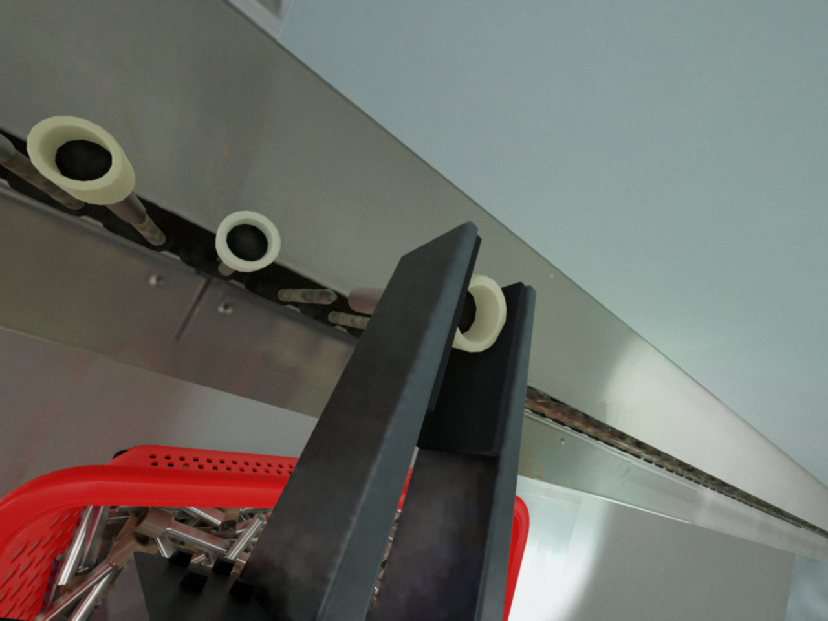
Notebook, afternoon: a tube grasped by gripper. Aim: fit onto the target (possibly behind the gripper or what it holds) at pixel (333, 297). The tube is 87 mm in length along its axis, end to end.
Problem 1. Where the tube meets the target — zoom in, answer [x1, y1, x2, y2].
[300, 260, 400, 360]
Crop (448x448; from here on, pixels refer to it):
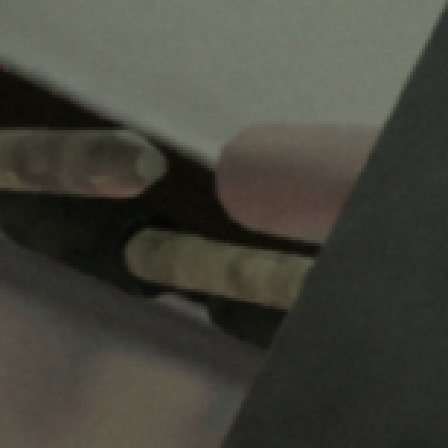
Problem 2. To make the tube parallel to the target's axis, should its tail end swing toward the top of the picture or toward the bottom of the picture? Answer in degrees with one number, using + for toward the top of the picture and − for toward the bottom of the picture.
+1
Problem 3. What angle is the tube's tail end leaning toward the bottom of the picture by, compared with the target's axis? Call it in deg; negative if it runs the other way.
+1
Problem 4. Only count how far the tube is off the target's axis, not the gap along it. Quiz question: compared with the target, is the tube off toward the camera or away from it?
Away from it
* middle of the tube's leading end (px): [268, 177]
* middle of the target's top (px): [151, 165]
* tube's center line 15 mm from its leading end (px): [325, 184]
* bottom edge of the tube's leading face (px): [265, 233]
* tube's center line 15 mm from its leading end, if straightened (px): [324, 180]
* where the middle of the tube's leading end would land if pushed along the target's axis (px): [180, 172]
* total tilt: 1°
